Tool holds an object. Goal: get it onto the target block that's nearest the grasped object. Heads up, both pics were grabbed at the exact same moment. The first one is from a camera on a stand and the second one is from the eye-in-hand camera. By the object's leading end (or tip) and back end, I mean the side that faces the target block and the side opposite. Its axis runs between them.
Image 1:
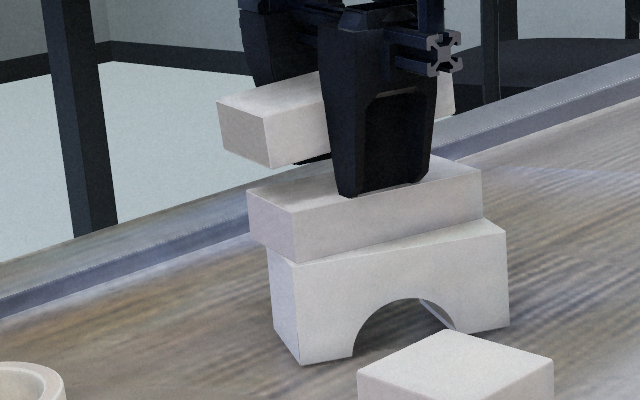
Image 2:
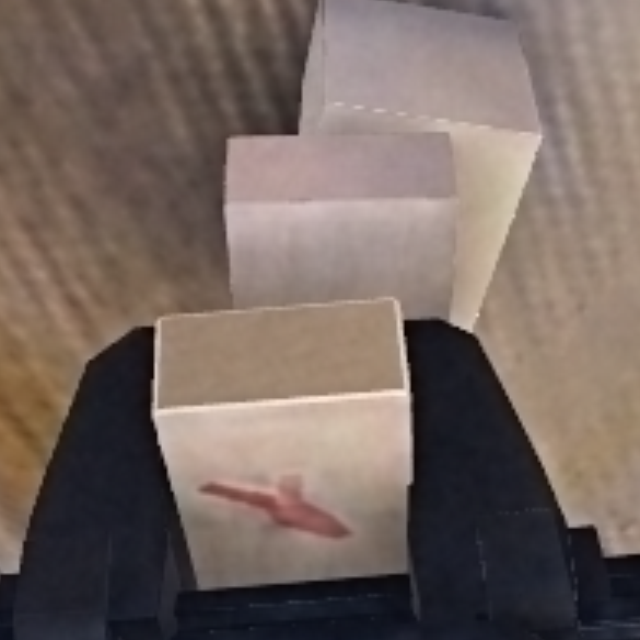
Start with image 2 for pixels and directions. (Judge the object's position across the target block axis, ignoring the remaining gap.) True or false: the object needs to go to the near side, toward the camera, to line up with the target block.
True
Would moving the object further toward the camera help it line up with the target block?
Yes
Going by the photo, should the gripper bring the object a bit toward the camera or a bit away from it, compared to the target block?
A bit toward the camera, 2.8 mm.
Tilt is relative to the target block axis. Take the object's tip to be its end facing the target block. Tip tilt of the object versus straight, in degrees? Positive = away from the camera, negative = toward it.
-4°
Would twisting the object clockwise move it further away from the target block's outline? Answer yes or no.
No
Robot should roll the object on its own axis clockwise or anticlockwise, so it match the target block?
clockwise
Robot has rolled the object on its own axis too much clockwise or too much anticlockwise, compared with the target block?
anticlockwise
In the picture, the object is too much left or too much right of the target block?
Too much left
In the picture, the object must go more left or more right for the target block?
More right
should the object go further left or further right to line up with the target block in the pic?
further right
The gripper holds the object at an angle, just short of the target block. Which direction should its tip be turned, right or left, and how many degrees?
Right, 2 degrees
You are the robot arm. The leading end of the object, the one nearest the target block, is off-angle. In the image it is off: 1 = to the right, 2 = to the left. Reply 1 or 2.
2
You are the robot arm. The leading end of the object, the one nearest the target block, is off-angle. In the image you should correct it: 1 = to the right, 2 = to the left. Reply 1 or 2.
1
